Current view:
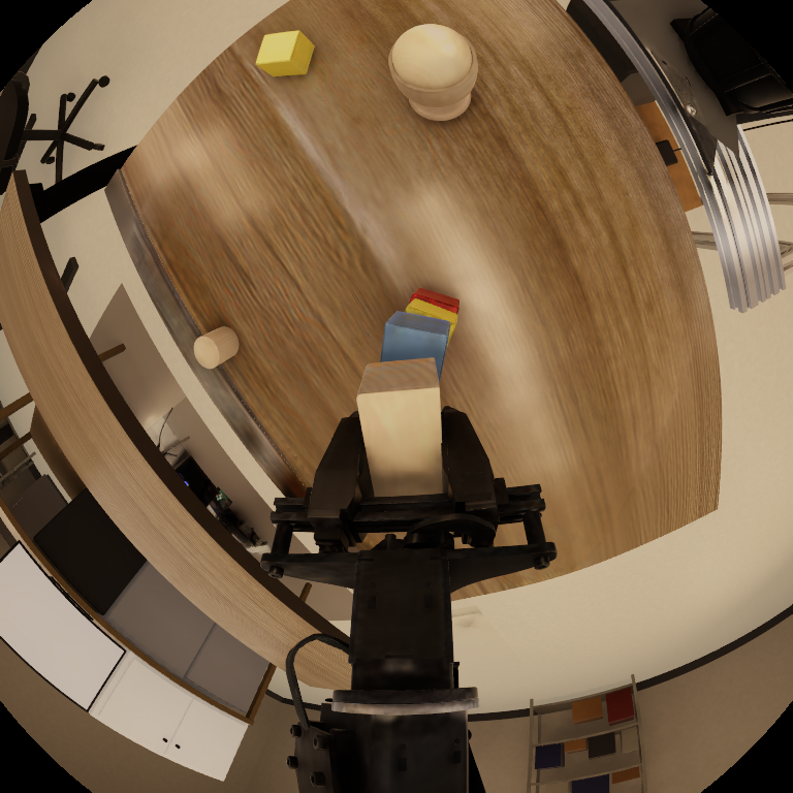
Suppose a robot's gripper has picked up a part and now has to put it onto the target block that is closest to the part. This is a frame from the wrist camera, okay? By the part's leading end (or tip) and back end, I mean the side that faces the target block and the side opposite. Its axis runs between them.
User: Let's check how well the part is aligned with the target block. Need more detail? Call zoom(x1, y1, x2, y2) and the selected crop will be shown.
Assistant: zoom(280, 280, 550, 550)
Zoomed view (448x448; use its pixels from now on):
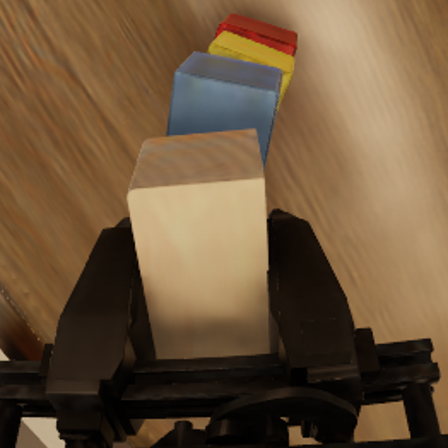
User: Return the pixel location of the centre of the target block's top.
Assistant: [210, 178]
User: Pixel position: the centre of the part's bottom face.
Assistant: [208, 235]
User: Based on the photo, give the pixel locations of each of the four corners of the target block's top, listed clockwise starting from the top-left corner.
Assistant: [173, 70], [281, 91], [242, 272], [150, 252]
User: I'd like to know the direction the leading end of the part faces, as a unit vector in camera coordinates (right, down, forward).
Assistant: [0.05, -0.45, 0.89]
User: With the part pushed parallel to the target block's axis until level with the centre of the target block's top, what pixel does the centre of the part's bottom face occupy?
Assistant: [217, 206]
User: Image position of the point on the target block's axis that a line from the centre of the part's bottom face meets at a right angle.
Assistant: [200, 204]
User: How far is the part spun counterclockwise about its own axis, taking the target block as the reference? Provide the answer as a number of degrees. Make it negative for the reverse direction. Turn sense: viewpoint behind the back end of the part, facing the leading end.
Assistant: 14
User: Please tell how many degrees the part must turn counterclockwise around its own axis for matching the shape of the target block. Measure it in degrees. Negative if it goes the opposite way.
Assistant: -14
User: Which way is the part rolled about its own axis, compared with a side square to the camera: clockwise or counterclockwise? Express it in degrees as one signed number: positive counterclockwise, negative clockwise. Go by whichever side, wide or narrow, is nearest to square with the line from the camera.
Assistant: 7
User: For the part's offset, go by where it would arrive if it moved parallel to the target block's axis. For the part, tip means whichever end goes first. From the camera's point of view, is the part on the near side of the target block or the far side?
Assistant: The far side.
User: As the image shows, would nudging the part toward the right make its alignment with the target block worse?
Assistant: Yes
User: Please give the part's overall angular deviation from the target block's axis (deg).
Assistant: 8°
